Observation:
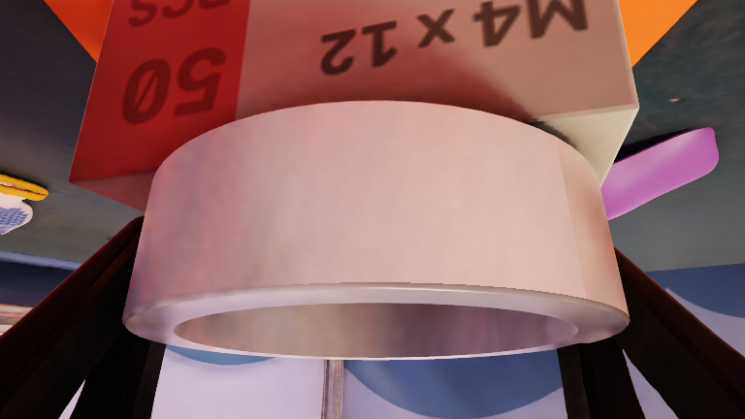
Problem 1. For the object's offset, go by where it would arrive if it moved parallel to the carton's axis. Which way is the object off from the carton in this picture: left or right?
right

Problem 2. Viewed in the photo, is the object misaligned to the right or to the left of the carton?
Right

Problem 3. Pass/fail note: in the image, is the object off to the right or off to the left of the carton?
Off to the right

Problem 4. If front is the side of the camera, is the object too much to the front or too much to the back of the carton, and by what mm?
Too much to the front, 2.4 mm.

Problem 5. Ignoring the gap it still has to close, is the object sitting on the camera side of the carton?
Yes

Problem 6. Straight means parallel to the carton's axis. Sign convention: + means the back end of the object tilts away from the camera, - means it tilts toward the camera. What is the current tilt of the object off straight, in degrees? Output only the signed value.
-5

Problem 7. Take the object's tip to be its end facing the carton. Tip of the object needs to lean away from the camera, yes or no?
No

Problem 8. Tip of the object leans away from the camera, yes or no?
Yes
